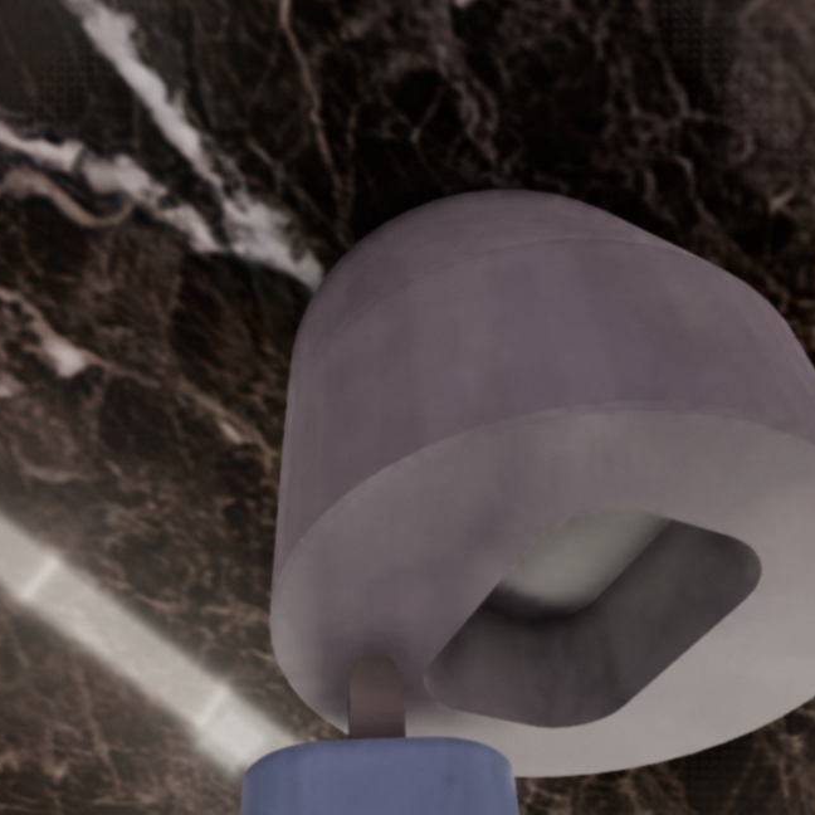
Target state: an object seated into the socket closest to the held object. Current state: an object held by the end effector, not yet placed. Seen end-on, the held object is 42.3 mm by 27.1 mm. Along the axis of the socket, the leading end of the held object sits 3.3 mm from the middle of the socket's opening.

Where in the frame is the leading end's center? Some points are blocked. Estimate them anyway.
(375, 685)
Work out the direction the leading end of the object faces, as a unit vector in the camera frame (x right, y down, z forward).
[-0.04, -0.66, 0.75]
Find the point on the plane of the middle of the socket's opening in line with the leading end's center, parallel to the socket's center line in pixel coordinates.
(375, 660)
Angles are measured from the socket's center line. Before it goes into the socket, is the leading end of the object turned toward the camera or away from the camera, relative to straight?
toward
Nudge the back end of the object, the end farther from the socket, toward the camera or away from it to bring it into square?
Toward the camera
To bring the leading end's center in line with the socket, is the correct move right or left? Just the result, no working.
right
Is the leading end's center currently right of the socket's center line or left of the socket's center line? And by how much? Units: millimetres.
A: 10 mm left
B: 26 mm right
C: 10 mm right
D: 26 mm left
D
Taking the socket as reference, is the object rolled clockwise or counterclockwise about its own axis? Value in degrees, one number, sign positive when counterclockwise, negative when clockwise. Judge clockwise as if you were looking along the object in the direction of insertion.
25
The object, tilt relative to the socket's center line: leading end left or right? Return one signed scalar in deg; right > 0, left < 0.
0
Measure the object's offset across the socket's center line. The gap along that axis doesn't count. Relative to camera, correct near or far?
Near
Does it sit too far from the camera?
Yes.
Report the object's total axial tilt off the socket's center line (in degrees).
3°
